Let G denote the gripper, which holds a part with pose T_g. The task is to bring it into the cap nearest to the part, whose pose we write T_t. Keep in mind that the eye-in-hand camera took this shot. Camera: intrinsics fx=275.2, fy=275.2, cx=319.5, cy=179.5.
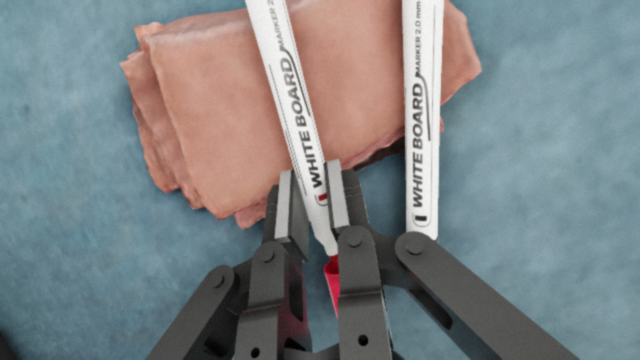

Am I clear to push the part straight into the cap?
Yes. It's lined up and straight, so slide it straight in.
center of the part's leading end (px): [335, 262]
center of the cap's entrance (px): [337, 266]
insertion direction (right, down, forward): [0.26, 0.93, 0.27]
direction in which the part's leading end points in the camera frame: [0.24, 0.93, 0.28]
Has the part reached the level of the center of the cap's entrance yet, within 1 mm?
no
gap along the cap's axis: 3.8 mm
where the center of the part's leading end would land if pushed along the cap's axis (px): [337, 268]
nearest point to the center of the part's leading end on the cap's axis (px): [335, 260]
